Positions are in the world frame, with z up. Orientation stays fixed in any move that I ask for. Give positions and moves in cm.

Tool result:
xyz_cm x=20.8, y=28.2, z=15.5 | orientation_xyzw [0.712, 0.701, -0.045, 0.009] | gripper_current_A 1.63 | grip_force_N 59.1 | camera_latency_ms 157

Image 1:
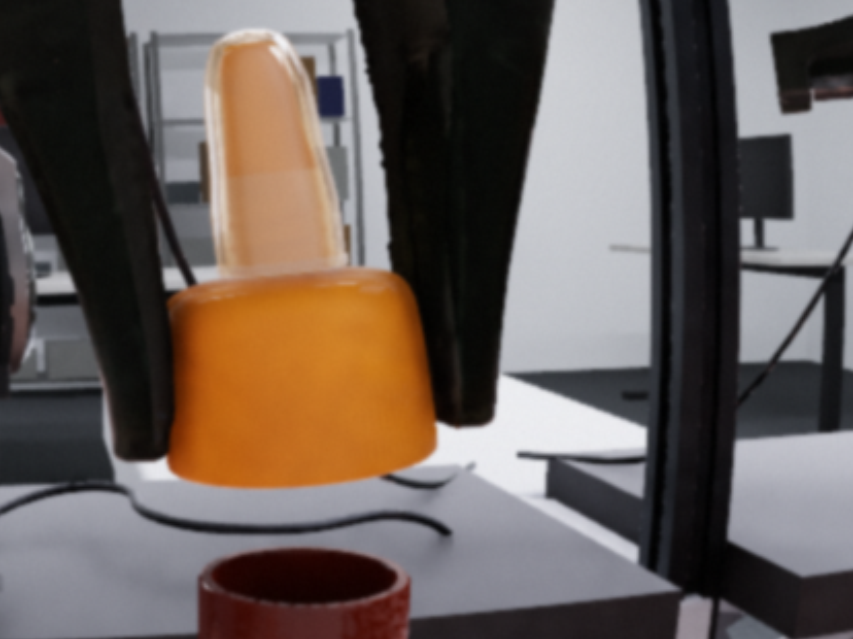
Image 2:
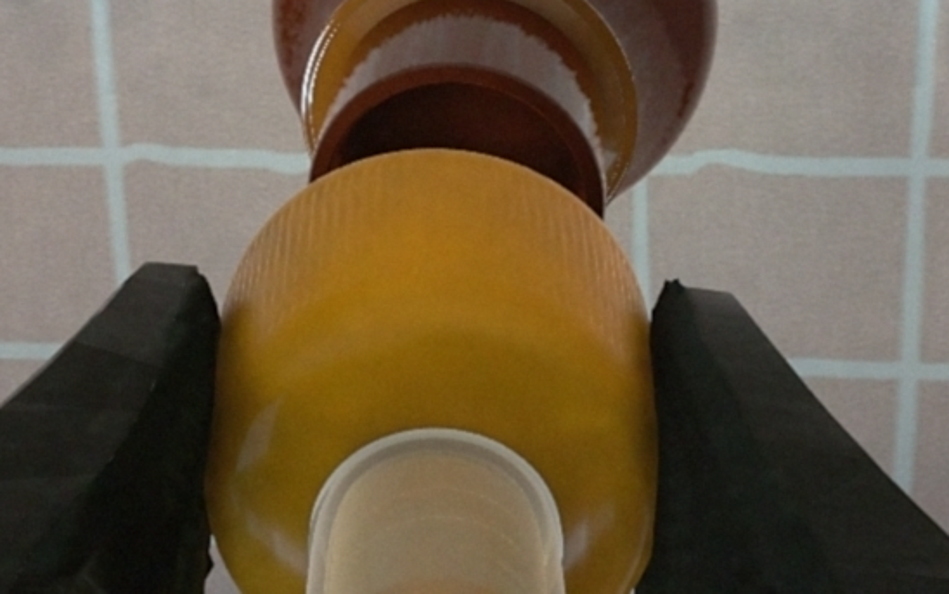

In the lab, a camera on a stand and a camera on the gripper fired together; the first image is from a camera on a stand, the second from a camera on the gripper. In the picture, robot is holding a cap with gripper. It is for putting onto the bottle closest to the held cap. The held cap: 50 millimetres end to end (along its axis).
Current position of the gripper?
x=20.8, y=28.2, z=15.5

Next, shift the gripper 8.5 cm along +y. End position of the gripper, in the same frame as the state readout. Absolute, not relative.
x=20.8, y=36.7, z=15.5
